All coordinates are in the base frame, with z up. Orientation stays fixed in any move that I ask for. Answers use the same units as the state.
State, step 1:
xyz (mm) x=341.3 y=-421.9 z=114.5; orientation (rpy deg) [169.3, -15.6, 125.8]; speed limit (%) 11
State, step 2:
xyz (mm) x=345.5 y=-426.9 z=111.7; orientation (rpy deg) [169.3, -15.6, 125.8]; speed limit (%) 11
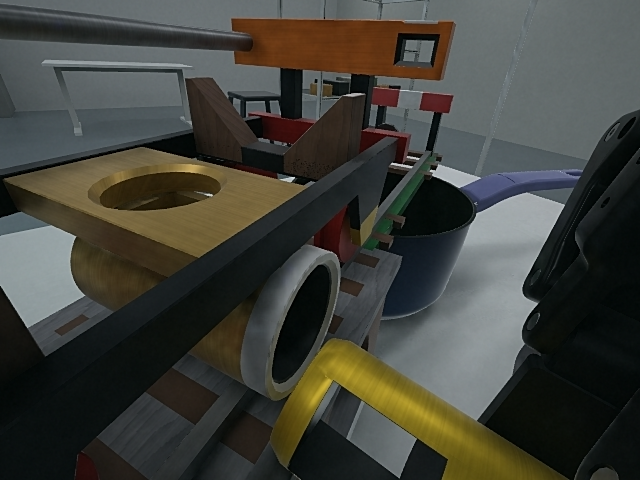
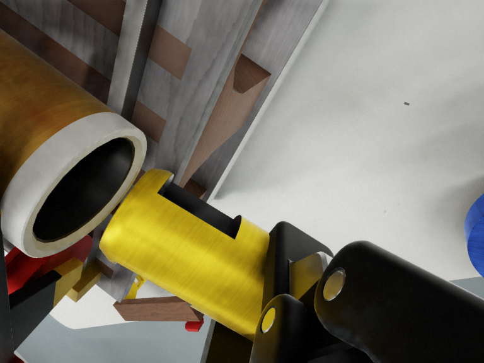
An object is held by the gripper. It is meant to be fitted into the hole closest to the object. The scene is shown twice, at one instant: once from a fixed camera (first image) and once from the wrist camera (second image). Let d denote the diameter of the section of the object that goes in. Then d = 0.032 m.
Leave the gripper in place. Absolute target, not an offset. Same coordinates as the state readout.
x=345.5 y=-426.9 z=111.7
